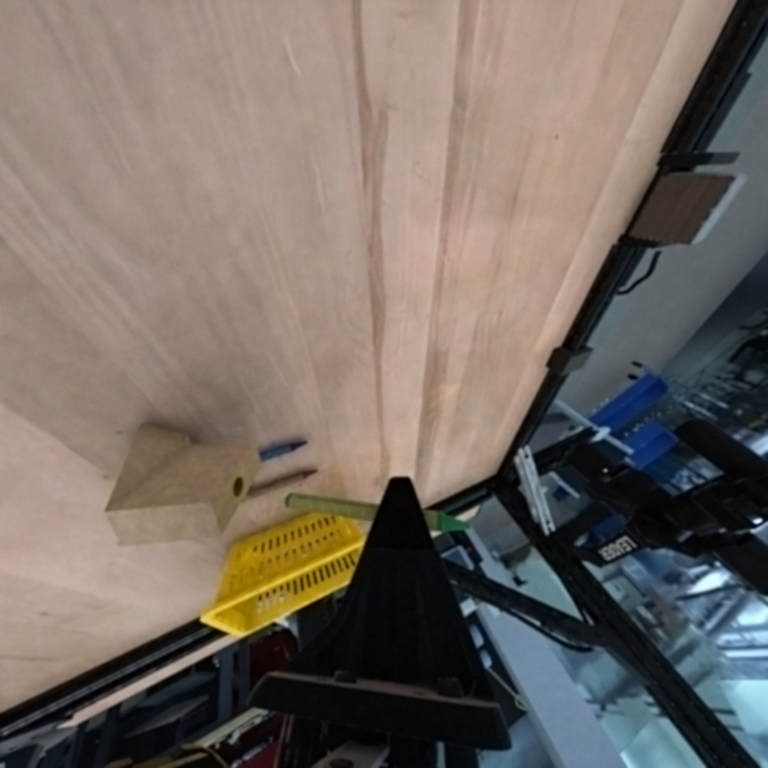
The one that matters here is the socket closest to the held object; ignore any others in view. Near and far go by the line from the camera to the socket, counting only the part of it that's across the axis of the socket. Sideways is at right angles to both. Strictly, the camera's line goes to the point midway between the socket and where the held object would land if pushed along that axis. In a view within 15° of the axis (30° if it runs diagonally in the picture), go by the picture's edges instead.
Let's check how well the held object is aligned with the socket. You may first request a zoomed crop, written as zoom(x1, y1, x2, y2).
zoom(170, 430, 330, 590)
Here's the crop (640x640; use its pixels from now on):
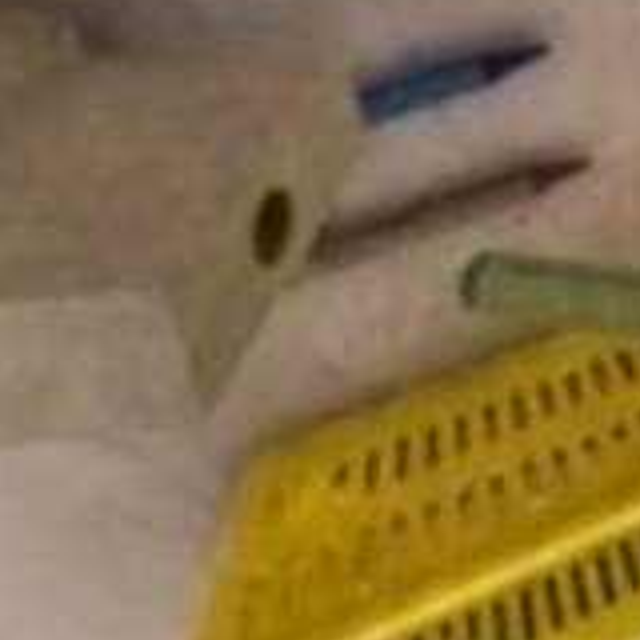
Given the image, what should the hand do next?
Tilt the held object's back end 10° toward the top of the picture and 19° away from the viewer, pivoting on its leading end. Move the held object 9 mm toward the top of the picture and 4 mm away from the viewer. Then slide it straight in.
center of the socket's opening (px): [273, 226]
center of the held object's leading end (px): [475, 281]
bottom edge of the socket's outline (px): [268, 269]
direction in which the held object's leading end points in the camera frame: [-0.96, 0.02, 0.29]
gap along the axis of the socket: 29 mm
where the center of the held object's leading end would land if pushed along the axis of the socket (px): [249, 303]
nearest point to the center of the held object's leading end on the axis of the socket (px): [488, 207]
